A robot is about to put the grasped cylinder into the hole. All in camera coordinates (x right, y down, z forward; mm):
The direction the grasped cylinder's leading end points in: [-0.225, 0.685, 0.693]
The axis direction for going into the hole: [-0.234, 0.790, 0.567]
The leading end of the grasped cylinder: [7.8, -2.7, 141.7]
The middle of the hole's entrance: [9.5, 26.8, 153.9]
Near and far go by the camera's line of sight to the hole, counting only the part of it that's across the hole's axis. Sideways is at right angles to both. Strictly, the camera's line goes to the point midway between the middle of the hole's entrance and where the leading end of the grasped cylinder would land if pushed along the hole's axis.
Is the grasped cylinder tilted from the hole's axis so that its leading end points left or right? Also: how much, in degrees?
Left, 2°

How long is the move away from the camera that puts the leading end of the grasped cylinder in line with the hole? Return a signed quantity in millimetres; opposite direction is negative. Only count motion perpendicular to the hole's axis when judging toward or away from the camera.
-4.6

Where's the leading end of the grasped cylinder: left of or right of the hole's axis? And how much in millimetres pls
Left, 10.6 mm

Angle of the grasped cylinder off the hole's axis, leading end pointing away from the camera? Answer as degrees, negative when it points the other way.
+9
